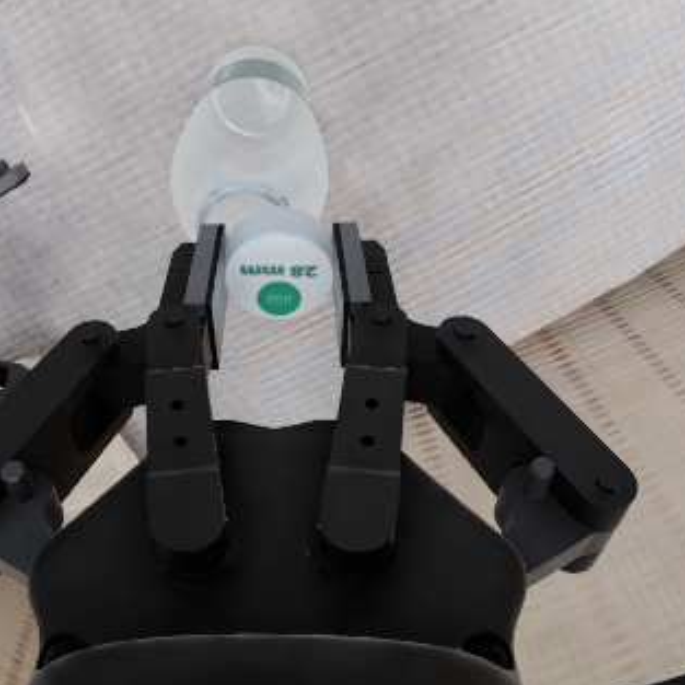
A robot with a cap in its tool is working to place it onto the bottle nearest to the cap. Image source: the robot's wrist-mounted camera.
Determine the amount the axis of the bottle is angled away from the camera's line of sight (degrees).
23
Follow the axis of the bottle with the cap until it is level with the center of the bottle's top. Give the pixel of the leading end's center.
(279, 244)
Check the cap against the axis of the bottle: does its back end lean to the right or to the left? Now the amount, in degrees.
1° left
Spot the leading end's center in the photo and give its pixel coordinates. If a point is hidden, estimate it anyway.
(279, 251)
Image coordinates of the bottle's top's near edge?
(244, 207)
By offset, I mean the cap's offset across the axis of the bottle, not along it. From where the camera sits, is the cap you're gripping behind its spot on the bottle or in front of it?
In front
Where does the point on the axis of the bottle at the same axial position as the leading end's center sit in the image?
(243, 256)
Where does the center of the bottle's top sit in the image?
(244, 249)
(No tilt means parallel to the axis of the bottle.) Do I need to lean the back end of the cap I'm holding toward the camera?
Yes.
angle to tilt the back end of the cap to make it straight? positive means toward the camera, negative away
+12°
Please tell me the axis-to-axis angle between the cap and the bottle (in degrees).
12
